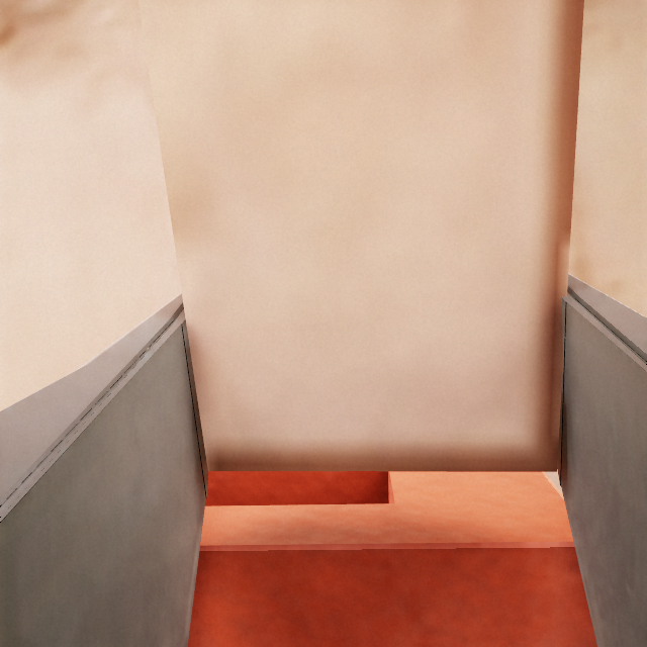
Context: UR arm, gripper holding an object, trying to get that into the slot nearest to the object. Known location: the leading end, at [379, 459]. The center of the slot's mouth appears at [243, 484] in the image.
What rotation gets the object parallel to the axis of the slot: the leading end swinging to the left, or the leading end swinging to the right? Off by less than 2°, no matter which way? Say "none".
none

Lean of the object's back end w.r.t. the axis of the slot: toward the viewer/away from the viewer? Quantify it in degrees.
1° away

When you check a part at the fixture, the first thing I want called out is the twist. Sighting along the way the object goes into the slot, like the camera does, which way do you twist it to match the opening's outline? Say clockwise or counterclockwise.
counterclockwise

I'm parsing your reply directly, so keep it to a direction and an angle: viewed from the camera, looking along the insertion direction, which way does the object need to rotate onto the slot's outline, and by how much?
counterclockwise 2°

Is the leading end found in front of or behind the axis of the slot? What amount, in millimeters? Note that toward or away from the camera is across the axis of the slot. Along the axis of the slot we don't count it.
23 mm in front

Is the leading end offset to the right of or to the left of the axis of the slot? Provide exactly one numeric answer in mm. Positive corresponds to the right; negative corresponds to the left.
20

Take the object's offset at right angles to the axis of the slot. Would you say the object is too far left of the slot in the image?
No
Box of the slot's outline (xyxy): [78, 464, 395, 507]
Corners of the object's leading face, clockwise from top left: [229, 448], [533, 441], [557, 471], [208, 479]
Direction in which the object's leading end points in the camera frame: [0.05, 0.99, 0.12]
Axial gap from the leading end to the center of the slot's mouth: 12 mm
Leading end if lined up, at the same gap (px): [240, 417]
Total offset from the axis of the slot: 31 mm
